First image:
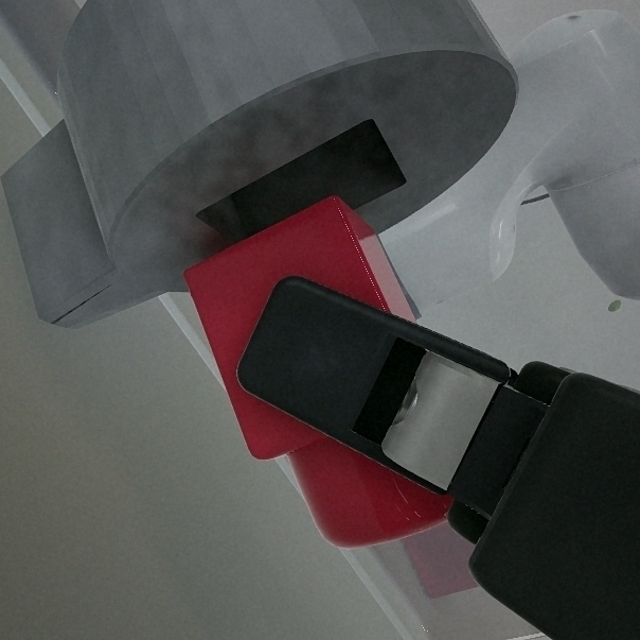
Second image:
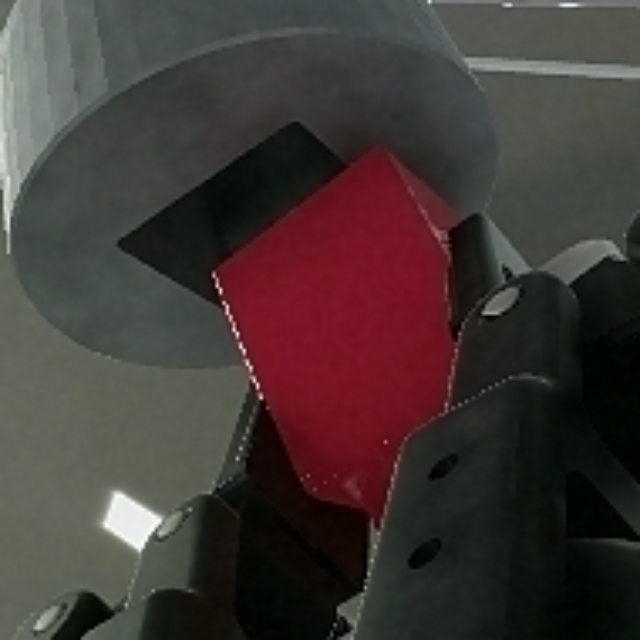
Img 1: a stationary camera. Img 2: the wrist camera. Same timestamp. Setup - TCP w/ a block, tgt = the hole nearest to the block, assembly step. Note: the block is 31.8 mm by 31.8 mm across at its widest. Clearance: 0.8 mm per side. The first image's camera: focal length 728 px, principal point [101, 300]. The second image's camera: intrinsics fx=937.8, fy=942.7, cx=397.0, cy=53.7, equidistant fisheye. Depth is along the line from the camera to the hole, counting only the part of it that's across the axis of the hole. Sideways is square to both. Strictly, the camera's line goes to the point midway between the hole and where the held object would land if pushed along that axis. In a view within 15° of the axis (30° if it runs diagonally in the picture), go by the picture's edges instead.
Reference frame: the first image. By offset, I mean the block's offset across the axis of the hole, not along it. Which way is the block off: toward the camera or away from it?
Away from the camera, 9.4 mm.
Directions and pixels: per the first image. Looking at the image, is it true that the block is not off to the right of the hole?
Yes
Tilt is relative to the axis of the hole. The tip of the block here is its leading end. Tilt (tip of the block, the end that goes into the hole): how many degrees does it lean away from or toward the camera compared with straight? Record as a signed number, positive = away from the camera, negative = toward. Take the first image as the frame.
-4°
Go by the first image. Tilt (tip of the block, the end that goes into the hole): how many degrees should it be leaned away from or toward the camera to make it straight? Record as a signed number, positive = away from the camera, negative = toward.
4°
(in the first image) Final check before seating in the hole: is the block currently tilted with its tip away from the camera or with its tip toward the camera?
It is tilted with its tip 4° toward the camera.
